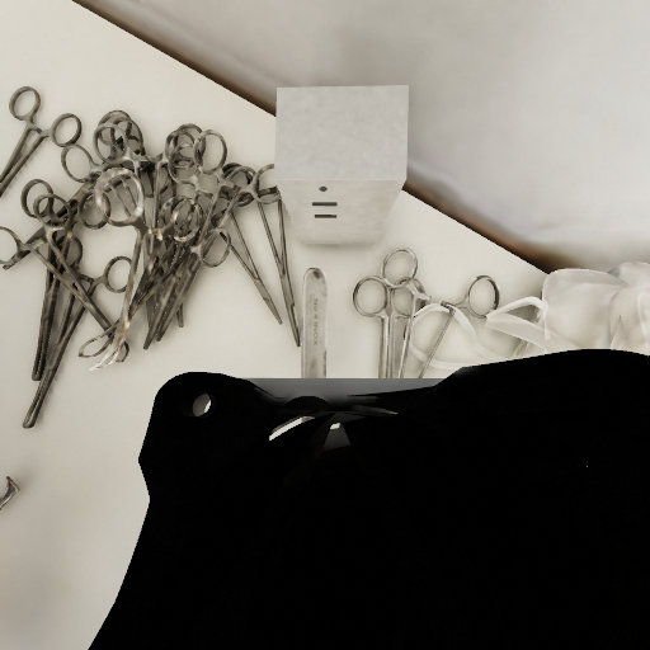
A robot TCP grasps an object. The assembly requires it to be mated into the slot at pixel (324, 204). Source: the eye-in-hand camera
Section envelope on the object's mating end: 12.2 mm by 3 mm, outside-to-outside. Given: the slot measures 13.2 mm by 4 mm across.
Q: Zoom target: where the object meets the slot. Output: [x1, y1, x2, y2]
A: [260, 180, 450, 370]
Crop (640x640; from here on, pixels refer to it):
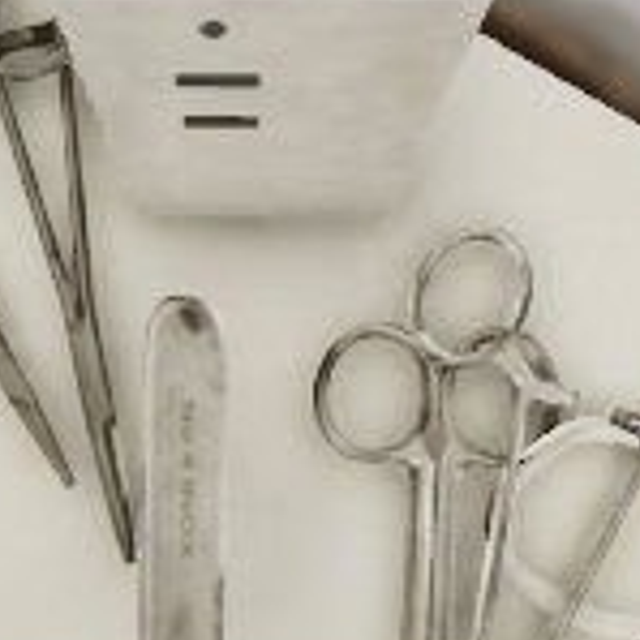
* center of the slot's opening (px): (217, 81)
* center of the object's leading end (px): (186, 299)
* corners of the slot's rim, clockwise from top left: (172, 73), (260, 74), (260, 88), (175, 87)
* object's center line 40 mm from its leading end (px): (182, 570)
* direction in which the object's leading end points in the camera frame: [0.01, -1.00, 0.09]
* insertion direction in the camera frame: [0.03, -1.00, 0.01]
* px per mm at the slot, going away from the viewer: 3.5
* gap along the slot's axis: 34.1 mm
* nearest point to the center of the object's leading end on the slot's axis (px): (210, 304)

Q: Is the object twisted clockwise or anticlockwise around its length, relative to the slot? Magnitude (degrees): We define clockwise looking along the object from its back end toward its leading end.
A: clockwise, 18°

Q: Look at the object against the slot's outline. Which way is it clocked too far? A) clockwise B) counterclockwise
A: A

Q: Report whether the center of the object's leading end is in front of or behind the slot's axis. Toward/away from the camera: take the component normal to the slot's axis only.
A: in front

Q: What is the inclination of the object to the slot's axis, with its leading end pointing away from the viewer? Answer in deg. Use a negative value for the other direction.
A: 4

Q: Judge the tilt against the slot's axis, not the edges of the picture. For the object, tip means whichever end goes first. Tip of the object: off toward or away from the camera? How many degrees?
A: Away, 4°
